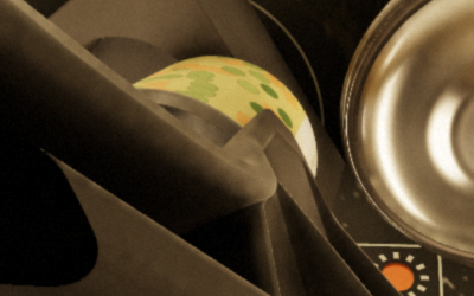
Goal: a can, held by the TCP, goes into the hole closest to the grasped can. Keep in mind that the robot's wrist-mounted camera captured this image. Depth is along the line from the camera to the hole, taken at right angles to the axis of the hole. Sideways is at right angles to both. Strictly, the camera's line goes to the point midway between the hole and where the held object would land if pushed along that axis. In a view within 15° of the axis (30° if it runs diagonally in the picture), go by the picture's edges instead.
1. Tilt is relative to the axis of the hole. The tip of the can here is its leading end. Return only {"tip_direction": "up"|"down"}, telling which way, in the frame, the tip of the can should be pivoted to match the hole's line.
{"tip_direction": "up"}
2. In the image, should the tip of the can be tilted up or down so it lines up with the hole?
up
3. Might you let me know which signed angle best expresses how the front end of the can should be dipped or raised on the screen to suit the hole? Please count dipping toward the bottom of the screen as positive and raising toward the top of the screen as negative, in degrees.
-2°
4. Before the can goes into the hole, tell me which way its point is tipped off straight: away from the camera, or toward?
Away
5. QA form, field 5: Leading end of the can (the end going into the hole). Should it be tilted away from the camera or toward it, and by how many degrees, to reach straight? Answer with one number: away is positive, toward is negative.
-5°
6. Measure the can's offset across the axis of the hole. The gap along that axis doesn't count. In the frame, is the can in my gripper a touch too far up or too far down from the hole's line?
down
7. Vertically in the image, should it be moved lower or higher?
Higher
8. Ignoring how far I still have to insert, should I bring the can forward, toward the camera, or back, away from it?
I should bring it back.
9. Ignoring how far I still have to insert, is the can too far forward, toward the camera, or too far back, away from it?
It's too far forward.
